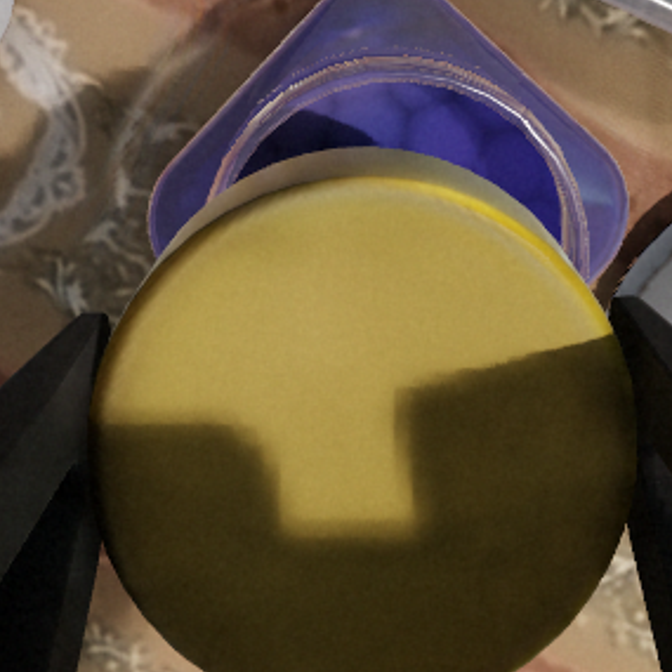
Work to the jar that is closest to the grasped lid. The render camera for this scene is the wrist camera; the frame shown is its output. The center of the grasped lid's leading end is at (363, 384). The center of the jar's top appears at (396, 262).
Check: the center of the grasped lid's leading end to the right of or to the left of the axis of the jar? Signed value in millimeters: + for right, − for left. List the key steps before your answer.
Leading end at (363, 384), jar at (396, 262)
Gap along the axis ≈ 13.4 mm
Pushed straight on, it lands at (362, 339)
Its miss has a component of 39.1 px left
Scale that way ≈ 7.52 px/mm
Offset = 39.1 / 7.52 = 5.2 mm
Answer: -5.2
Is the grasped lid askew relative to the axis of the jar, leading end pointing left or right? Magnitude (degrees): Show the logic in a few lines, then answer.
Leading end at (363, 384)
10 mm back along its center line: (363, 427)
If it were straight, that would be at (364, 426)
The difference has a component of 0.4 px left
At about 9.29 px/mm, that's 0.4 / 9.29 = 0.0 mm
Its back end leans asin(0.0 / 10) = 0° that way
Answer: 0 degrees
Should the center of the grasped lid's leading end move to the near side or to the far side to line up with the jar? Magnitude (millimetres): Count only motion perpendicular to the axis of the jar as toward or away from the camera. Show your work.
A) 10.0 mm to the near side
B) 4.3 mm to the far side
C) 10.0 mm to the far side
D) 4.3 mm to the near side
Leading end at (363, 384), jar at (396, 262)
Gap along the axis ≈ 13.4 mm
Pushed straight on, it lands at (362, 339)
Its miss has a component of 74.3 px to the far side
Scale that way ≈ 7.44 px/mm
Offset = 74.3 / 7.44 = 10.0 mm
Answer: A
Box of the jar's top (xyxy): [202, 69, 589, 453]
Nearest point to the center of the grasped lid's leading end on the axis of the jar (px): (401, 298)
